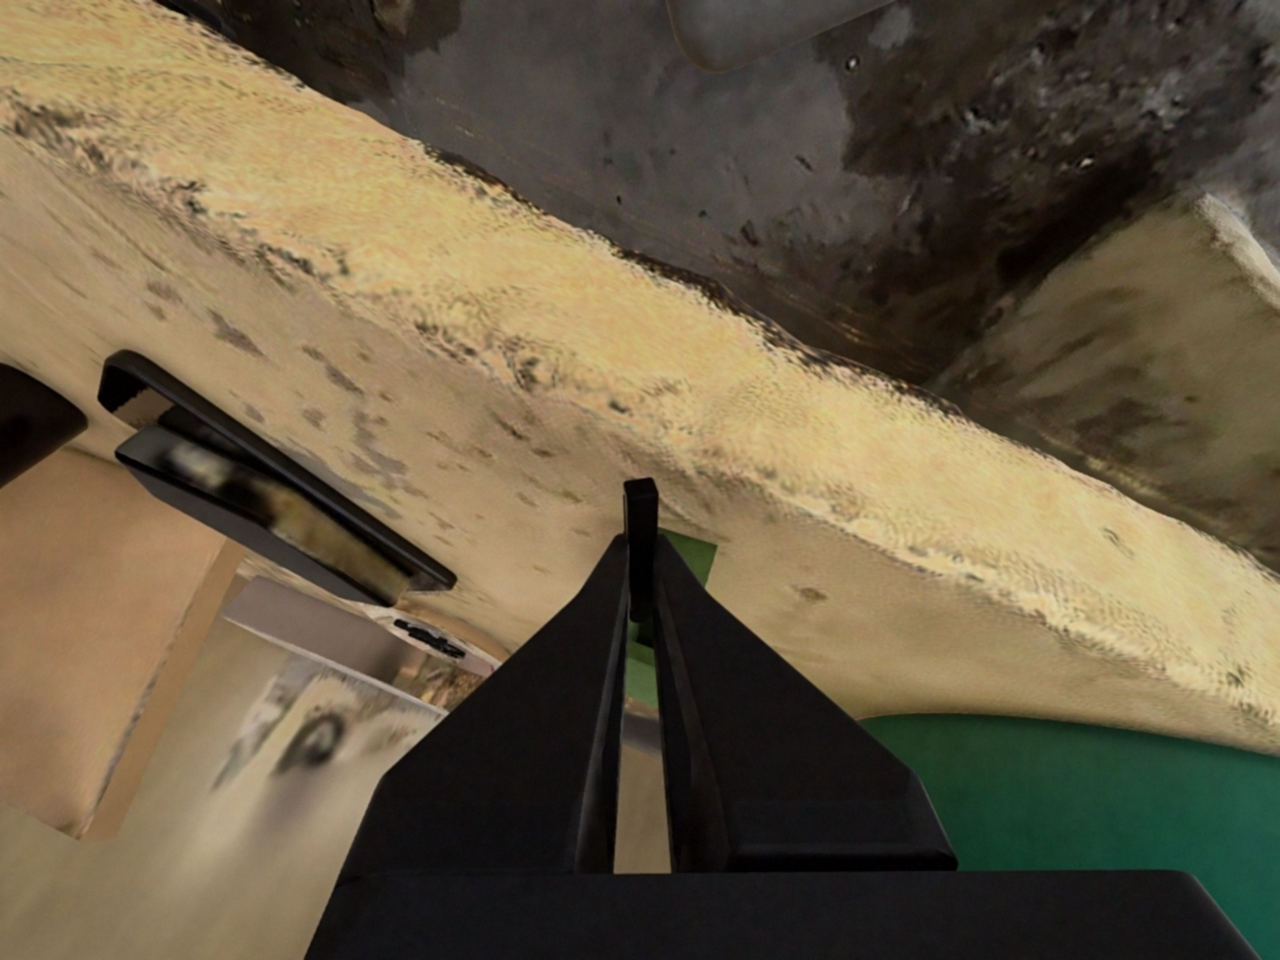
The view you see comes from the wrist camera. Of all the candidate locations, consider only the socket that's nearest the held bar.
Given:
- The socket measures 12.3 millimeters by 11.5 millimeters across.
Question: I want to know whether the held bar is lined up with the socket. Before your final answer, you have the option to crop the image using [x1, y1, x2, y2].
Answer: [570, 520, 730, 680]
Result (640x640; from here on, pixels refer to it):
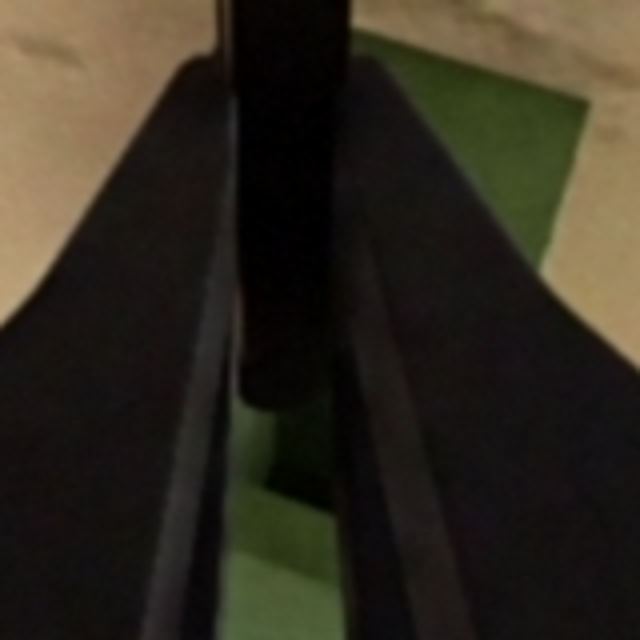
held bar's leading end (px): (284, 371)
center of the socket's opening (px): (325, 429)
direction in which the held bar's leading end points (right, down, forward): [0.00, 0.76, 0.65]
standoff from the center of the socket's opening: 1.2 cm
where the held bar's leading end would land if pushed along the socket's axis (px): (283, 432)

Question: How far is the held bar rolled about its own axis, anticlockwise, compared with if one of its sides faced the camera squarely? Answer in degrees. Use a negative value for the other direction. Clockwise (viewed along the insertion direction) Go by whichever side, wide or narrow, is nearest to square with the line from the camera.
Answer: 12

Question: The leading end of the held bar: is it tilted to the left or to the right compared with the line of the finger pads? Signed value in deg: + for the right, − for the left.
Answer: 1

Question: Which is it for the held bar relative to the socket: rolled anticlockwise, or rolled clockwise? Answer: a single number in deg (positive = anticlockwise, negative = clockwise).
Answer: 33

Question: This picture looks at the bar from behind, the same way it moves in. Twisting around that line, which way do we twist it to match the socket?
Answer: Clockwise.

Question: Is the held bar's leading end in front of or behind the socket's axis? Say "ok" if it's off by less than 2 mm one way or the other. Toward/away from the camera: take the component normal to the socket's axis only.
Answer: ok

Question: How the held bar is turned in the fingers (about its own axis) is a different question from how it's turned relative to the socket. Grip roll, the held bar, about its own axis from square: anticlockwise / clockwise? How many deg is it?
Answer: 12° anticlockwise

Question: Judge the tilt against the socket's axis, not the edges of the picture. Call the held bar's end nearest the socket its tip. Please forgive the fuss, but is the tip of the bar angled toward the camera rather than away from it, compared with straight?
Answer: Yes

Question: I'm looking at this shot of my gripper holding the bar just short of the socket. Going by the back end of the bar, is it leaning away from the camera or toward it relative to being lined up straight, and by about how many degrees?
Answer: Away from the camera, 12°
